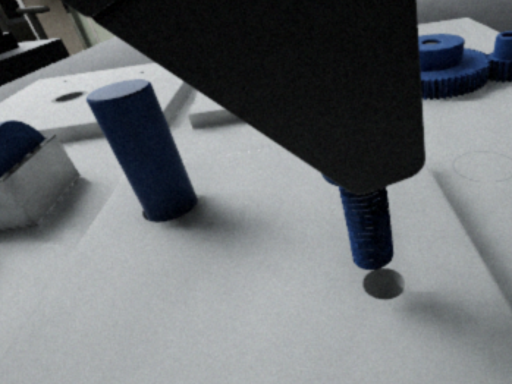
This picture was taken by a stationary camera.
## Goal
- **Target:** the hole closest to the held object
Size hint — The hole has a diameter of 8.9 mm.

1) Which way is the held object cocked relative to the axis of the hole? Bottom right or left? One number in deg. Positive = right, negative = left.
4.3
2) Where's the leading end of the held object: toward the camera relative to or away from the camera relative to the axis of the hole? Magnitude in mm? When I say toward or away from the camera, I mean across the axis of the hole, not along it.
Toward, 1.3 mm
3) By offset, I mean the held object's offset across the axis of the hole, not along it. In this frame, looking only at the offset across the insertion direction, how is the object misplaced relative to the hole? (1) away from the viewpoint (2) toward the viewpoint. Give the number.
2
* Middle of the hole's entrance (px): (384, 283)
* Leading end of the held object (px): (373, 256)
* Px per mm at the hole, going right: 4.6
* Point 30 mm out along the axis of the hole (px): (382, 160)
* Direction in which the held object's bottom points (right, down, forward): [0.19, 0.76, 0.62]
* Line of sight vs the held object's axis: 47.2°
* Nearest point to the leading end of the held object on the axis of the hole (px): (383, 251)
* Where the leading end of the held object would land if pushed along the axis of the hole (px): (374, 287)
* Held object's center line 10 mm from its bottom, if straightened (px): (371, 216)
